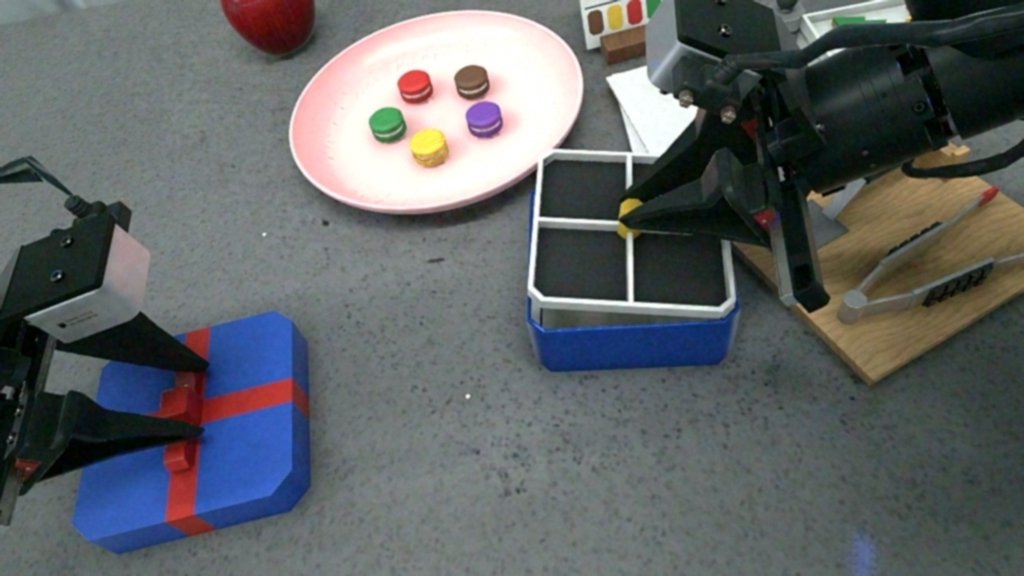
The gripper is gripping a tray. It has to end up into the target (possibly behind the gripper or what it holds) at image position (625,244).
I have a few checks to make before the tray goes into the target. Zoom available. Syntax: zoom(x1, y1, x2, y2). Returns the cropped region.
zoom(450, 50, 850, 450)
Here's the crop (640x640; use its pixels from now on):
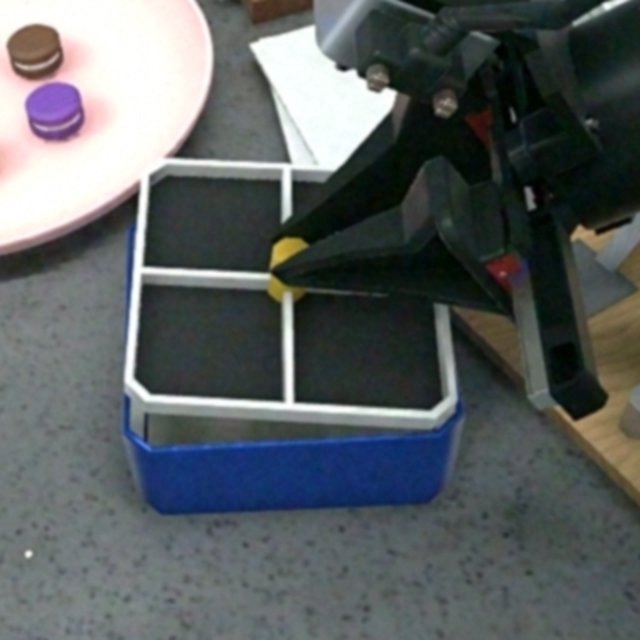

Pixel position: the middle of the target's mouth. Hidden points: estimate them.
[280, 311]

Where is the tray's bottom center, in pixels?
[285, 292]

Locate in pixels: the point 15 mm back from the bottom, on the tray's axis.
[290, 266]

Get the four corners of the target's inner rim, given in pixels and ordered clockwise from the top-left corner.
[132, 214], [416, 191], [462, 430], [127, 448]

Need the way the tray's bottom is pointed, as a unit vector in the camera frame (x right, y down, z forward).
[0.03, 0.54, 0.84]

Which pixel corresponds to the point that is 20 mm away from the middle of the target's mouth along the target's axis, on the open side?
[279, 276]

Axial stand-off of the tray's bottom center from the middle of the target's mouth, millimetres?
12 mm

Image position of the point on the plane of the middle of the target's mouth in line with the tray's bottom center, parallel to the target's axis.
[285, 313]

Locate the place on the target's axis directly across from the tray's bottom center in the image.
[280, 291]

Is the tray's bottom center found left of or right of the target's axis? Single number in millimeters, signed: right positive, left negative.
2

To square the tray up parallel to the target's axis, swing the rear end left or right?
Left

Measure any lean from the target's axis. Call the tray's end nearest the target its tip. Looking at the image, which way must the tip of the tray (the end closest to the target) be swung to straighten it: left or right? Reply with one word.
right

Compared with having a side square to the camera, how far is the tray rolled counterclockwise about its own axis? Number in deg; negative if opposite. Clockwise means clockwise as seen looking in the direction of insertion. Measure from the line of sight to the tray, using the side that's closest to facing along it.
9

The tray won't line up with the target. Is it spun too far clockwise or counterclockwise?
It's spun 3° too far clockwise.

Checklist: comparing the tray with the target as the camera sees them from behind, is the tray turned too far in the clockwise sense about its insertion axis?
Yes

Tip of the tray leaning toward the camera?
No
